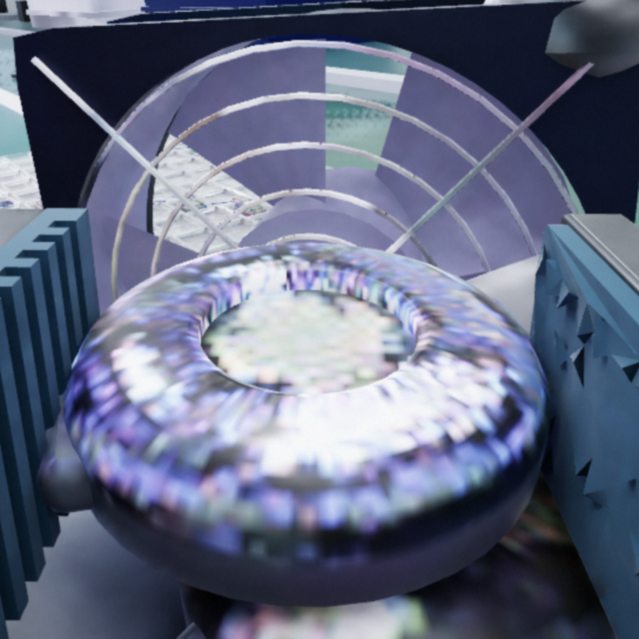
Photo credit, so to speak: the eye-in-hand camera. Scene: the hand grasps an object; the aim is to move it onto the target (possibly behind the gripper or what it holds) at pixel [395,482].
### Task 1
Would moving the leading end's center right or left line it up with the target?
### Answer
right
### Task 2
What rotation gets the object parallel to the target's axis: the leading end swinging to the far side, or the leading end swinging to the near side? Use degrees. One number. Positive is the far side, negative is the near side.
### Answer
-7
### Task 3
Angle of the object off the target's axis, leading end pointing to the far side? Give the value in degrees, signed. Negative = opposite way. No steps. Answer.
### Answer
+7
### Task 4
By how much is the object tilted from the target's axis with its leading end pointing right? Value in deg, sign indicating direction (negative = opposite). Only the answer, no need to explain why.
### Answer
-4
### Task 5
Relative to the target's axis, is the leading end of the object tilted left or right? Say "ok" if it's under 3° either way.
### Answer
left
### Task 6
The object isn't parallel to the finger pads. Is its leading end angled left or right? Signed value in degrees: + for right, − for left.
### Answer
0
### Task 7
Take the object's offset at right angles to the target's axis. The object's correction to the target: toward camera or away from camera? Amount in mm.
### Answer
Toward camera, 2.3 mm.
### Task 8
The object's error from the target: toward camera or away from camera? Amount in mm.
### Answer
Away from camera, 2.3 mm.
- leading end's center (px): [307, 423]
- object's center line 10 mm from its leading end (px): [308, 340]
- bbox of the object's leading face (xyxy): [74, 306, 538, 619]
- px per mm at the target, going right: 10.0
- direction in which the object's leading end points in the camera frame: [-0.01, 0.86, 0.52]
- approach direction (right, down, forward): [0.06, 0.91, 0.40]
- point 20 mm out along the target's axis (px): [391, 300]
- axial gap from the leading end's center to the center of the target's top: 6.0 mm
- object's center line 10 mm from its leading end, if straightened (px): [300, 333]
